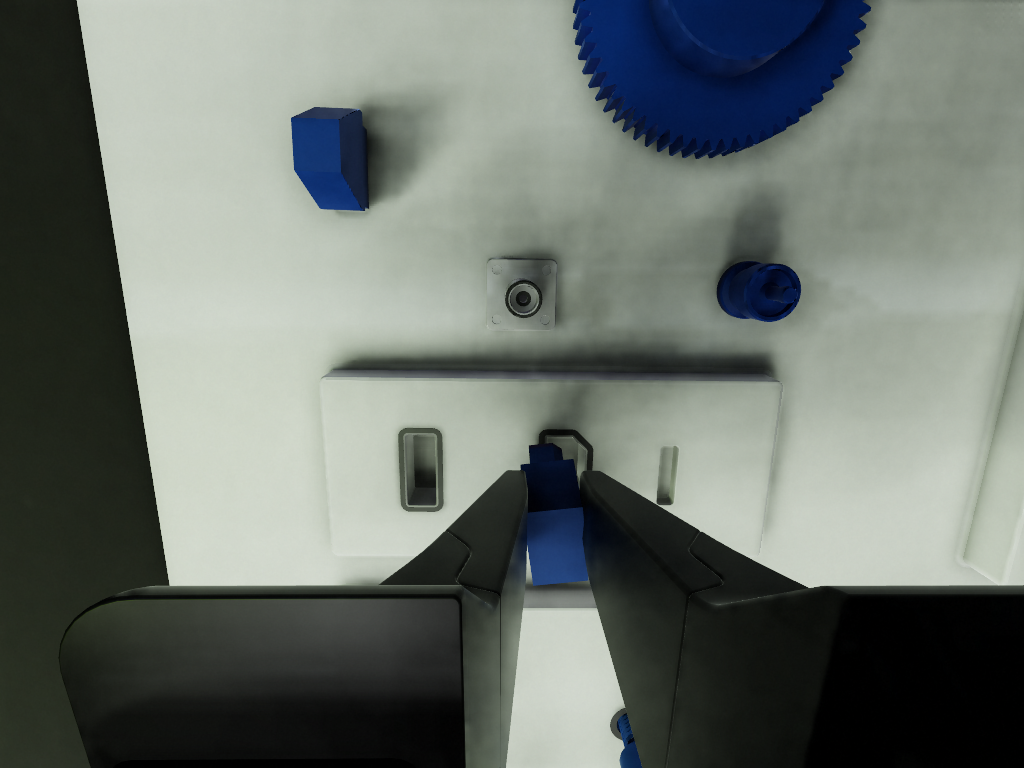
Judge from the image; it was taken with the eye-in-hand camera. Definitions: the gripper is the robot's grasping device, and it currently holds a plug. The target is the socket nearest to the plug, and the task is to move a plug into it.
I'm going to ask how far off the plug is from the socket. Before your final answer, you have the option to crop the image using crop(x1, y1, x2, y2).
crop(430, 390, 620, 580)
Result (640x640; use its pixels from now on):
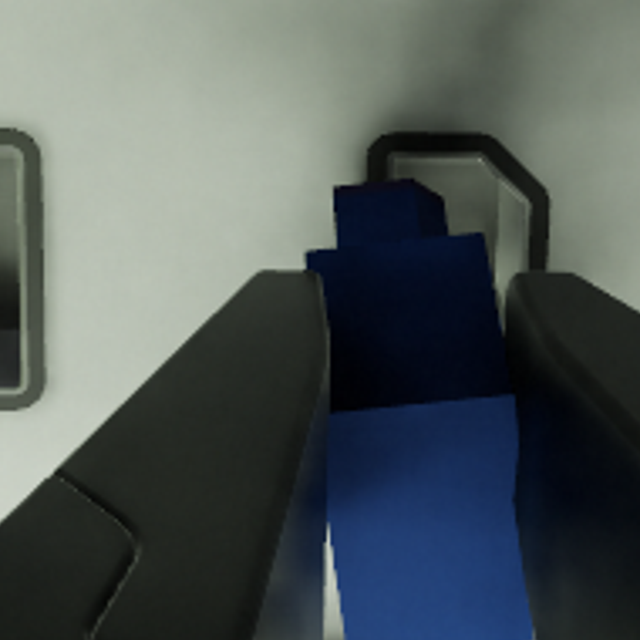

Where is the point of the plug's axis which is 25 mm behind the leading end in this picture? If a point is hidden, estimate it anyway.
[425, 519]

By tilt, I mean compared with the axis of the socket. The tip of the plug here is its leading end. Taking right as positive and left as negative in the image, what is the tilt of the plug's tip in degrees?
4°

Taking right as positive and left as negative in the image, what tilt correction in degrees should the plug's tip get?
-4°

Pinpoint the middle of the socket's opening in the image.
[451, 270]

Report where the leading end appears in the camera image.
[396, 270]

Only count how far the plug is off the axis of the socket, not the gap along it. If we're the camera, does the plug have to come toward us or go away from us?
away from us

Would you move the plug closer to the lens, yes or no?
No

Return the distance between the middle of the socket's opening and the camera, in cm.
13.5 cm

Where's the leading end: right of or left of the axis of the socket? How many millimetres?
Left, 4.0 mm

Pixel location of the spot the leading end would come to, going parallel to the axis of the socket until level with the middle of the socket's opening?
[393, 257]

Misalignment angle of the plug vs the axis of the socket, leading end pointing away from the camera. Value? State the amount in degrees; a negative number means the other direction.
-14

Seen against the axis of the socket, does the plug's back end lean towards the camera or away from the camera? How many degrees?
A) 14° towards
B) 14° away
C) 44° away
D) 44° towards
B

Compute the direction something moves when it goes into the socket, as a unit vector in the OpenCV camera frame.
[-0.02, -0.23, 0.97]

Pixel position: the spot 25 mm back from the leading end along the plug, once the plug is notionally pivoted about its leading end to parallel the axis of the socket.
[431, 432]

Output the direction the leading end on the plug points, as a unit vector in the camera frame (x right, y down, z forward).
[-0.01, -0.47, 0.88]
